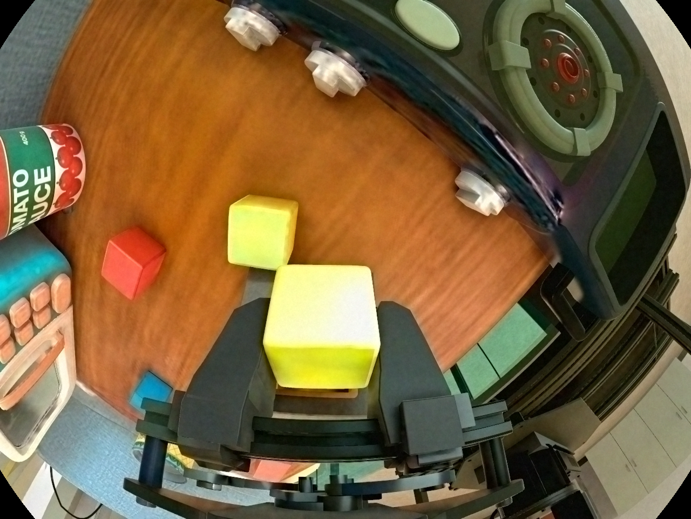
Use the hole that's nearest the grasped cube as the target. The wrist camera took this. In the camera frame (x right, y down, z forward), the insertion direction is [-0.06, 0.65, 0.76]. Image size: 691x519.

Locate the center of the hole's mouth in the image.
(312, 354)

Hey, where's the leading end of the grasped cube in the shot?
(323, 352)

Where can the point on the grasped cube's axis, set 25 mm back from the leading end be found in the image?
(321, 308)

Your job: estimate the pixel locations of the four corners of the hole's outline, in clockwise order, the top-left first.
(278, 318), (351, 322), (351, 392), (269, 388)

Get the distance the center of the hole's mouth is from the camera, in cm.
11.9 cm

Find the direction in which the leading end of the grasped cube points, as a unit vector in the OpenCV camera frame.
[-0.04, 0.75, 0.67]

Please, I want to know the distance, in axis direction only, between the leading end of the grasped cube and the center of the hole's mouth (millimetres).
18 mm

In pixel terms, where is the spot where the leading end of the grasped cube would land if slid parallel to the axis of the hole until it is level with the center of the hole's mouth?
(323, 367)

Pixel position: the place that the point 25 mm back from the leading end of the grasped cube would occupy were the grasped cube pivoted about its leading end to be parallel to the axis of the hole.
(323, 319)

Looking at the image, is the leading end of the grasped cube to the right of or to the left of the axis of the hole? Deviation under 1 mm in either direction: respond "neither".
right

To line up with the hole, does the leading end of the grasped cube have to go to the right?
no

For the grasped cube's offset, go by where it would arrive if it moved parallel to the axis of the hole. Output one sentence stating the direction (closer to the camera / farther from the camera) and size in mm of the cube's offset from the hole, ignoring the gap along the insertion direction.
The cube is 6 mm closer to the camera.

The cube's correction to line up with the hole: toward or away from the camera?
Away

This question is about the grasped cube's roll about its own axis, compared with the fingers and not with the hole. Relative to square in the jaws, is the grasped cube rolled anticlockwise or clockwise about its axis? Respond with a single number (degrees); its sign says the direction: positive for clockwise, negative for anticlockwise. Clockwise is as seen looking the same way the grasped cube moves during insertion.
+0.6

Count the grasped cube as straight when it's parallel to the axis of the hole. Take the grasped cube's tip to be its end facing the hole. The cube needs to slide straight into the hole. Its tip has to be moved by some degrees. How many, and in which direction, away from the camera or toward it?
7.8 degrees, away from the camera.
